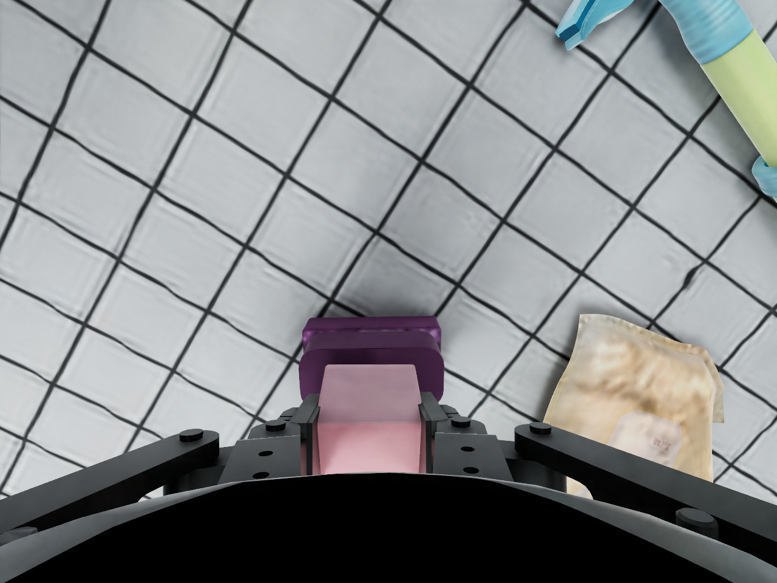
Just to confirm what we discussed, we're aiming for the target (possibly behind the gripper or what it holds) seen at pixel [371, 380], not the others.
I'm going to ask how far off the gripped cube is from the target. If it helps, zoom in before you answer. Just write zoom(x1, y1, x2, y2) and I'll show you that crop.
zoom(250, 300, 510, 560)
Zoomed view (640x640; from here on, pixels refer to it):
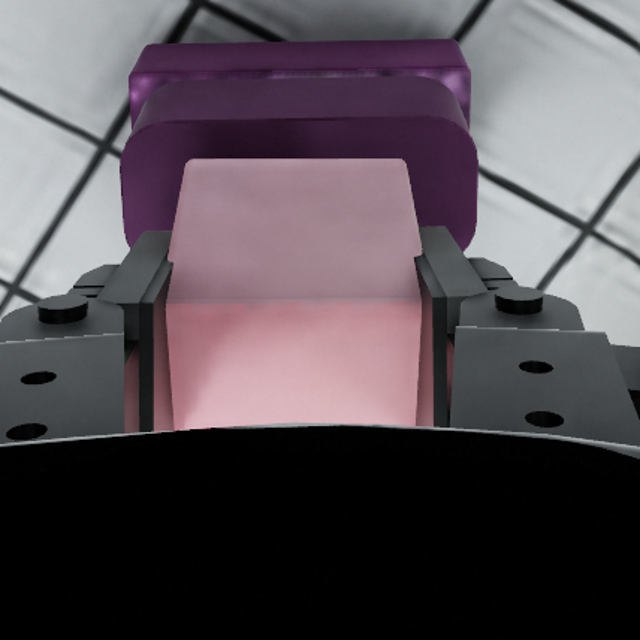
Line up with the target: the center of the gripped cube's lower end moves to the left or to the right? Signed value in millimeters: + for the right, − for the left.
0
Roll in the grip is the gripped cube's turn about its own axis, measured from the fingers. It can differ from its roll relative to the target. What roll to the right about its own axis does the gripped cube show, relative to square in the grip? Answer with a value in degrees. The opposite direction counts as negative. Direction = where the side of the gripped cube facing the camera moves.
1
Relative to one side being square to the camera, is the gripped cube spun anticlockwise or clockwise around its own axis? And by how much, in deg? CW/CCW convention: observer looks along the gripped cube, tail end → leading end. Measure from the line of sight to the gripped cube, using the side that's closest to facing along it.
0°
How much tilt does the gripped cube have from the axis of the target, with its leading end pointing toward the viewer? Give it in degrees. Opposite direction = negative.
8
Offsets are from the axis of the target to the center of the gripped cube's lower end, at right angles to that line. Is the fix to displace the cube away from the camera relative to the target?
No
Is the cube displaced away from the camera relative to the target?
Yes
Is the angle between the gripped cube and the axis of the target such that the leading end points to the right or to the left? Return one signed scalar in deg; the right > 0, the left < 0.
-1
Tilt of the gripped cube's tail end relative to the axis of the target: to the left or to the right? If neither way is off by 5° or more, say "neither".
neither
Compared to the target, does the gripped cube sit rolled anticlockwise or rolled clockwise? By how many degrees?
clockwise, 1°
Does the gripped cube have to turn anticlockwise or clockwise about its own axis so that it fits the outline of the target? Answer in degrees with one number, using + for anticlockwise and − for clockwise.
1
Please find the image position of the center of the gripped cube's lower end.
[295, 244]
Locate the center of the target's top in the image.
[300, 197]
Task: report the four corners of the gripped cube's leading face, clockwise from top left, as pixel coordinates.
[185, 156], [406, 155], [397, 326], [192, 328]
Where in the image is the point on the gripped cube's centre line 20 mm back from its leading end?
[295, 336]
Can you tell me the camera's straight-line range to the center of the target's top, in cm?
17.0 cm
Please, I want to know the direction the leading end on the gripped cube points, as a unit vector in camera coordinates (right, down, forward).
[-0.04, -0.37, 0.93]
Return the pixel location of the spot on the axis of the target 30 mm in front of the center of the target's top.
[297, 296]
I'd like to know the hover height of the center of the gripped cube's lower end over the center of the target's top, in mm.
13 mm
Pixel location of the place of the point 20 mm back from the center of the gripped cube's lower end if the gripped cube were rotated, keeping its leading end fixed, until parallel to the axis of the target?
[293, 319]
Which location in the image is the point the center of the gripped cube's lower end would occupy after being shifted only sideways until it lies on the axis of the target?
[299, 235]
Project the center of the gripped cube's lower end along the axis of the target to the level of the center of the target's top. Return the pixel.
[297, 206]
